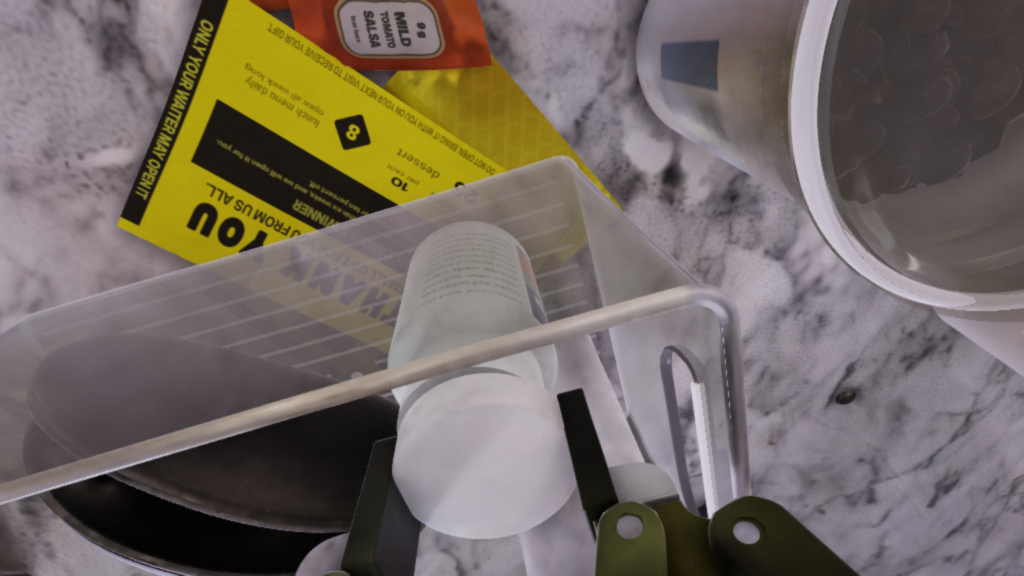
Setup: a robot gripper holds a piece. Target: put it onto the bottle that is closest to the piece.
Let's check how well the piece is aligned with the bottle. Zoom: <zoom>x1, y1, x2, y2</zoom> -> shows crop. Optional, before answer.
<zoom>260, 236, 600, 576</zoom>
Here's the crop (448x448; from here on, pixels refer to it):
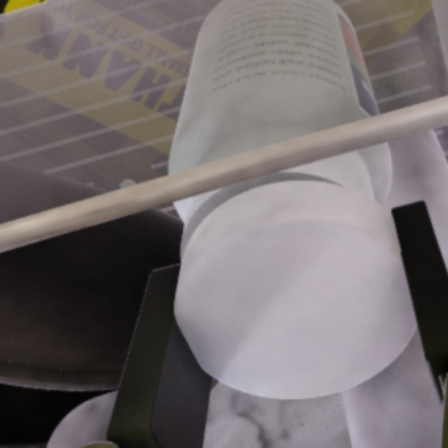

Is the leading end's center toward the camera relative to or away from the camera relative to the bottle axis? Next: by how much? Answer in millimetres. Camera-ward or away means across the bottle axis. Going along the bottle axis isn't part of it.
away, 4.5 mm

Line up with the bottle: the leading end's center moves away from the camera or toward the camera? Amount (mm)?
toward, 4.5 mm
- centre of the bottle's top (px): (283, 256)
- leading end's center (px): (297, 274)
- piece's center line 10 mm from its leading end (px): (299, 312)
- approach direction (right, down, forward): [-0.08, -0.44, 0.90]
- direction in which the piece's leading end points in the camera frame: [-0.08, -0.43, 0.90]
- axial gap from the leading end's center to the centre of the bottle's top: 0.6 mm
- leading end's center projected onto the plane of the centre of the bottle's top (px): (297, 272)
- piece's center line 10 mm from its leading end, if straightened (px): (299, 313)
